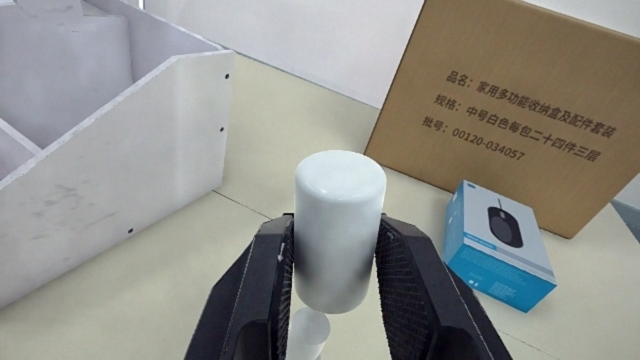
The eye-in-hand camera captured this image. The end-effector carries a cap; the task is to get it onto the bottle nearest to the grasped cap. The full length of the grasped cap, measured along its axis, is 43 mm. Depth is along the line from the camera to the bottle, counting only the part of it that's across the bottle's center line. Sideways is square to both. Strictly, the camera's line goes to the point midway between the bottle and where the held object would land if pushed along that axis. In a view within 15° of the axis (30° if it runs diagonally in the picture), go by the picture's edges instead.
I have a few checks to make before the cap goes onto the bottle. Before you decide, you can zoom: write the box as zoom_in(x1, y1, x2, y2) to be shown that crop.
zoom_in(130, 60, 430, 360)
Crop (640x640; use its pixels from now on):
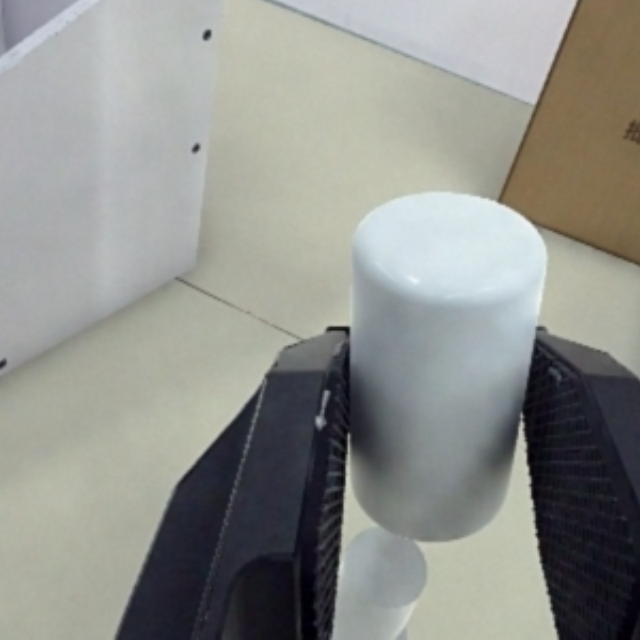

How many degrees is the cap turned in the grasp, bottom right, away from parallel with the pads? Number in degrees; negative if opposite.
+1

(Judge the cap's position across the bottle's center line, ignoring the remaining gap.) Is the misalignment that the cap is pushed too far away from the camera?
Yes

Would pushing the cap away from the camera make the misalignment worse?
Yes
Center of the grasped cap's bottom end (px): [428, 472]
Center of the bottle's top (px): [387, 562]
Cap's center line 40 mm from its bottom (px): [448, 250]
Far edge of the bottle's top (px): [402, 528]
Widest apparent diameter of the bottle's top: 88 px
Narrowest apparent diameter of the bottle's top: 76 px
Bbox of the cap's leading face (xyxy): [349, 413, 508, 544]
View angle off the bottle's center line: 33°
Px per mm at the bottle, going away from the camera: 5.4
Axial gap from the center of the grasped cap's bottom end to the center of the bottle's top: 23 mm
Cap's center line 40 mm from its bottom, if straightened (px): [522, 266]
